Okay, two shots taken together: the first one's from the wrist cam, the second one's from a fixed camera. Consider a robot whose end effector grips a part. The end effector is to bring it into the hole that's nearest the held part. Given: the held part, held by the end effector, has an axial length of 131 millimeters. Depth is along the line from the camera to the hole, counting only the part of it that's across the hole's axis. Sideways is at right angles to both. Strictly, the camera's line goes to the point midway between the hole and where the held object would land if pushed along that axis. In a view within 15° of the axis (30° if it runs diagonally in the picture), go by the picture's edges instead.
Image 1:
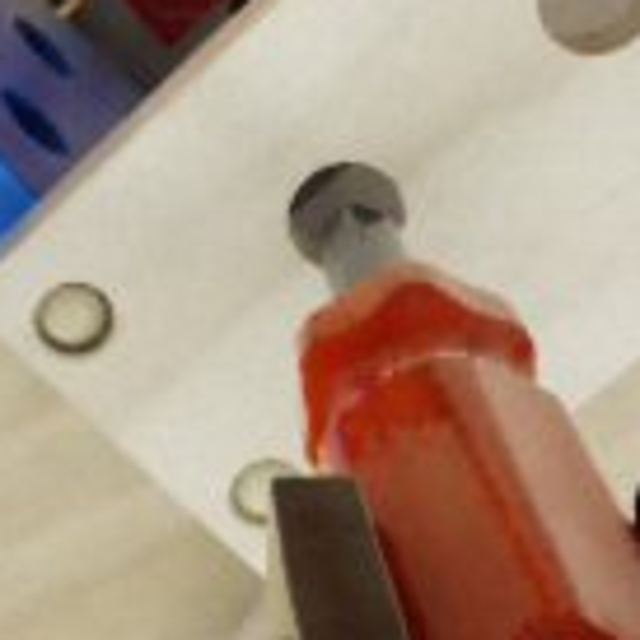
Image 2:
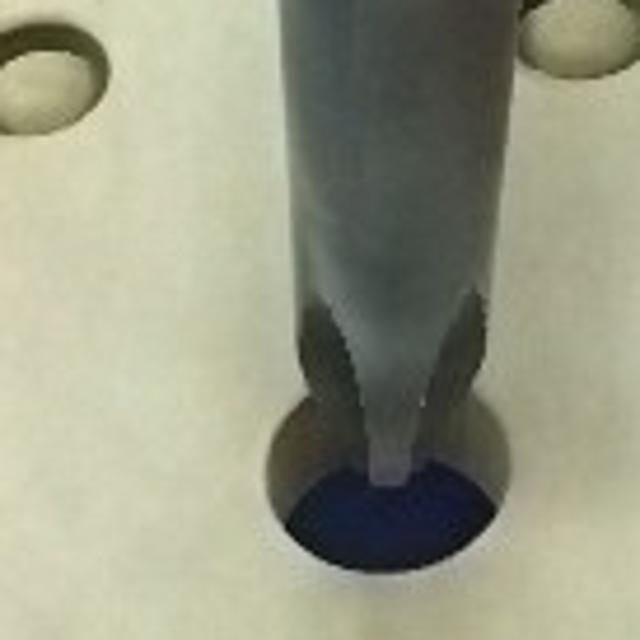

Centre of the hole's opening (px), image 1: (346,217)
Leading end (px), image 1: (348,218)
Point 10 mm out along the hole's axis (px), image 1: (356,246)
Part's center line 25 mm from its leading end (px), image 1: (373,284)
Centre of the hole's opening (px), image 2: (387,466)
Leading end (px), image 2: (388,460)
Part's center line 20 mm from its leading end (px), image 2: (393,235)
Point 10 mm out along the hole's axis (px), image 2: (381,362)
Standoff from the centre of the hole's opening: 1.1 mm
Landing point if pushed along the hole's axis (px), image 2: (388,470)
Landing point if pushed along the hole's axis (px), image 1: (347,215)
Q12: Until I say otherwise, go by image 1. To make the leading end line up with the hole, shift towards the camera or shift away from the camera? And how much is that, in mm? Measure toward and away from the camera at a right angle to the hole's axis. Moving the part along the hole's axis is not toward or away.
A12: 0.2 mm away
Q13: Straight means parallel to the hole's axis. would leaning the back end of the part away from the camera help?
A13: yes
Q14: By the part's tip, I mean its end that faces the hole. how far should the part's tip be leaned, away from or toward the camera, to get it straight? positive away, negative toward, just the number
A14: -3°
